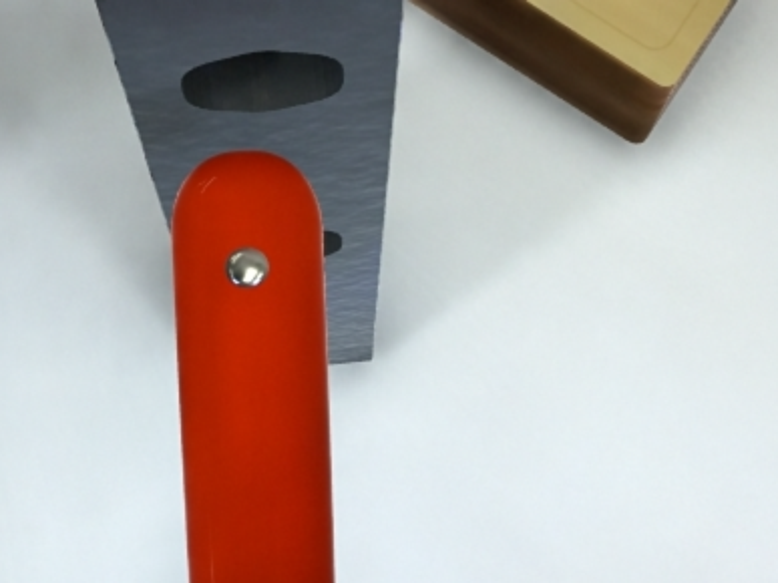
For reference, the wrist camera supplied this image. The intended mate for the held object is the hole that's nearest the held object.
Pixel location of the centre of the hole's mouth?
[263, 82]
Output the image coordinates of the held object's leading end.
[244, 155]
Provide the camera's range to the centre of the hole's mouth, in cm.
19.3 cm
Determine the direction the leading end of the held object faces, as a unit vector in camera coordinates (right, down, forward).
[-0.07, -0.96, 0.28]
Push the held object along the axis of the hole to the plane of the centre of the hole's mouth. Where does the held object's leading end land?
[234, 62]
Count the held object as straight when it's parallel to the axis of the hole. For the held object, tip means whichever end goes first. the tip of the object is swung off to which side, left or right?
right
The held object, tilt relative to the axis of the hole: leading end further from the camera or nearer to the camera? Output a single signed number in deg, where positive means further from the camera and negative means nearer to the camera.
6
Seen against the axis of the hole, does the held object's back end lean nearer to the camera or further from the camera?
nearer
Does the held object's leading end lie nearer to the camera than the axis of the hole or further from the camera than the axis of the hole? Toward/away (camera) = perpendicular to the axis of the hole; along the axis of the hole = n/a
nearer
